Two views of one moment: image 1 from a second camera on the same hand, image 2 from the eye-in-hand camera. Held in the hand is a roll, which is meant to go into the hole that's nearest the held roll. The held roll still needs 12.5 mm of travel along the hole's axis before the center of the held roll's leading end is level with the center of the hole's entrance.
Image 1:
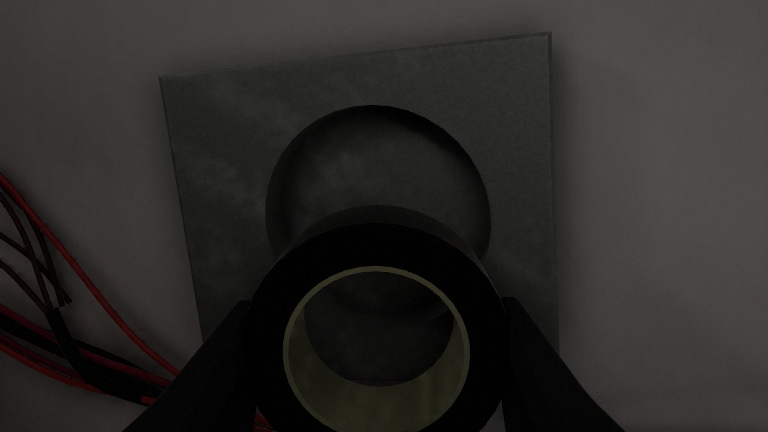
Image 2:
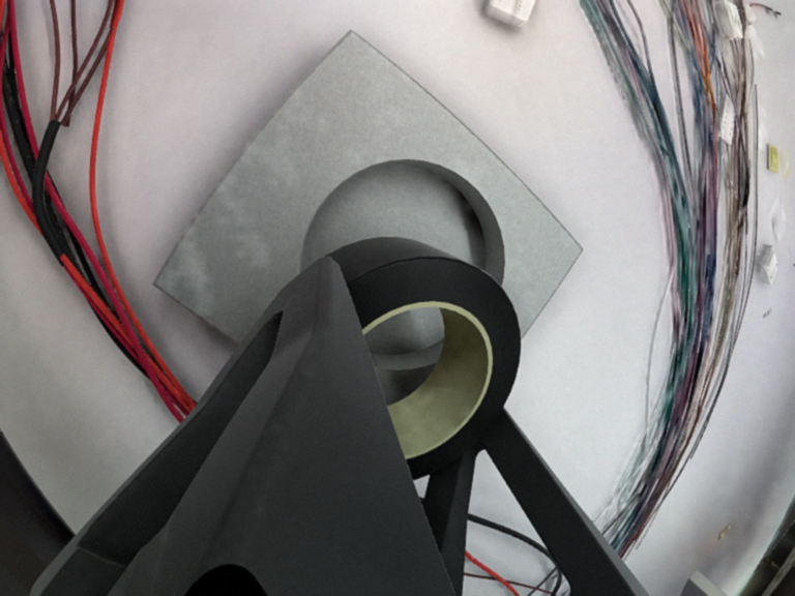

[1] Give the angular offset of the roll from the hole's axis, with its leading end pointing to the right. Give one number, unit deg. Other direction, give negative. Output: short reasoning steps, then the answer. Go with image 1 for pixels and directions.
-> Leading end at [378, 317]
20 mm back along its center line: [376, 354]
If it were straight, that would be at [358, 354]
The difference has a component of 17.6 px to the right
At about 4.59 px/mm, that's 17.6 / 4.59 = 3.8 mm
Its rear end leans asin(3.8 / 20) = 11° that way, so its leading end points to the left
Answer: -11

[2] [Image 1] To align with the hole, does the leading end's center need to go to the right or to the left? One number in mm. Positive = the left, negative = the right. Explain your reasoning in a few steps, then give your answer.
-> Leading end at [378, 317], hole at [373, 223]
Gap along the axis ≈ 12.5 mm
Pushed straight in, it lands at [388, 299]
Its miss has a component of 15.7 px to the right
Scale that way ≈ 3.66 px/mm
Offset = 15.7 / 3.66 = 4.3 mm
Answer: 4.3

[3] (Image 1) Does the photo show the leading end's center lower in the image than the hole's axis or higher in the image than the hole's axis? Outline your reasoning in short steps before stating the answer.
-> Leading end at [378, 317], hole at [373, 223]
Gap along the axis ≈ 12.5 mm
Pushed straight in, it lands at [388, 299]
Its miss has a component of 75.6 px toward the bottom of the picture
Scale that way ≈ 3.58 px/mm
Offset = 75.6 / 3.58 = 21.1 mm
Answer: Lower
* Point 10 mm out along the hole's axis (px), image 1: [363, 232]
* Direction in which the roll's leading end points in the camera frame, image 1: [0.02, -0.20, 0.98]
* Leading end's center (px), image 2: [380, 348]
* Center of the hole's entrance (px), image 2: [410, 268]
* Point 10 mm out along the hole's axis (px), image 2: [421, 274]
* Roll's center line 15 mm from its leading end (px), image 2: [404, 376]
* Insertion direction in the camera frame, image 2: [-0.26, -0.21, 0.94]
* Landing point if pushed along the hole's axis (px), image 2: [370, 333]
